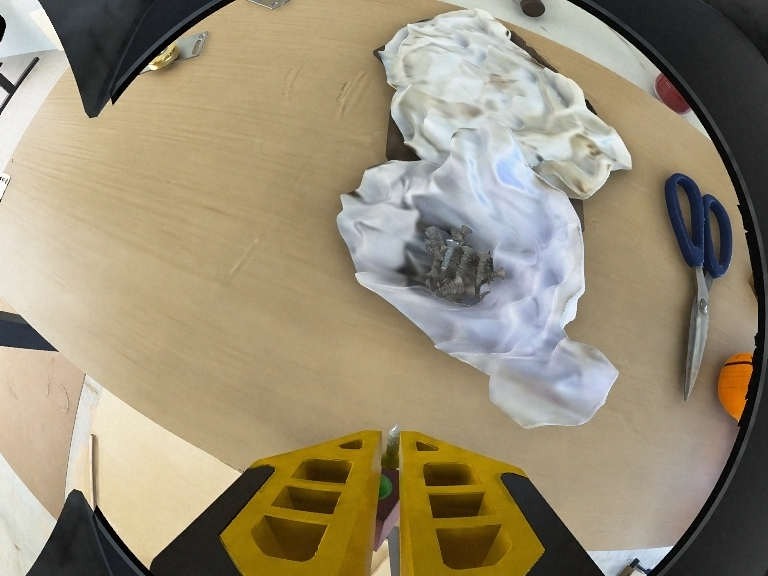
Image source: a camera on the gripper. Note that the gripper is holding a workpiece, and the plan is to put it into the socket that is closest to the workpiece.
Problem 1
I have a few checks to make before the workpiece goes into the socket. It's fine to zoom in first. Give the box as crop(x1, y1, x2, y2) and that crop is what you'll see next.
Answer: crop(340, 400, 470, 530)
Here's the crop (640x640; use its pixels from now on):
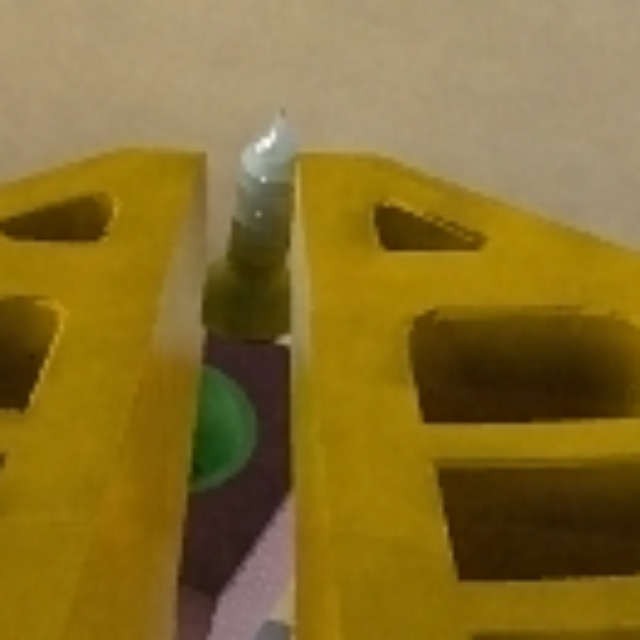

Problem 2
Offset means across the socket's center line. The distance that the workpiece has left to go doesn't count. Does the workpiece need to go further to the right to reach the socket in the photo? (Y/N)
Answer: N

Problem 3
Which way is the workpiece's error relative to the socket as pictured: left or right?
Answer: Right

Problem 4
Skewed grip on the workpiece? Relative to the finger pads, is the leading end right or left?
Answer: Left

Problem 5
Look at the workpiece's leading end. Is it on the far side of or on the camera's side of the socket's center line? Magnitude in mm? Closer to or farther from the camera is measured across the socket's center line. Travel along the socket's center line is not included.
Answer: 3 mm to the camera's side

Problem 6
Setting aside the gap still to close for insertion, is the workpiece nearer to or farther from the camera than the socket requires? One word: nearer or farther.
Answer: nearer

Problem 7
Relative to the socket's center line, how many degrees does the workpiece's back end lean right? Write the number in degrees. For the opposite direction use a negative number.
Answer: -0.9

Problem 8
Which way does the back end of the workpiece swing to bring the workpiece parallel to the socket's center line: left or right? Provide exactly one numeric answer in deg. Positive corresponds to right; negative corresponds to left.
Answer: 0.9

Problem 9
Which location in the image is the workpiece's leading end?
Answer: (246, 308)

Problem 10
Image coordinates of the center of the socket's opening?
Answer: (162, 421)

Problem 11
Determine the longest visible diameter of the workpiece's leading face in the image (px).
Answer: 120

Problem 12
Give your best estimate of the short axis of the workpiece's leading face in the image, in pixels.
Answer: 84

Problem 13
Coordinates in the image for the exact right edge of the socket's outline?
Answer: (243, 435)

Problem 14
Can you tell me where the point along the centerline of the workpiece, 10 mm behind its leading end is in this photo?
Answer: (268, 192)

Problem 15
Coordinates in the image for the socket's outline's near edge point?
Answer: (149, 481)

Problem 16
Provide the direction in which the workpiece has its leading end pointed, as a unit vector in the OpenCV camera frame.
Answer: [-0.11, 0.94, 0.32]

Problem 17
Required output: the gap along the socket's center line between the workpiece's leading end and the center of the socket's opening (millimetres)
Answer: 16

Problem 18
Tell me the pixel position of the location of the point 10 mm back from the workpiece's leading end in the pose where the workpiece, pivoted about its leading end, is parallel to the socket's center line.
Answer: (271, 191)

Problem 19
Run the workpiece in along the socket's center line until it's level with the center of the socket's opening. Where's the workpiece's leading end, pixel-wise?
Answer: (212, 464)
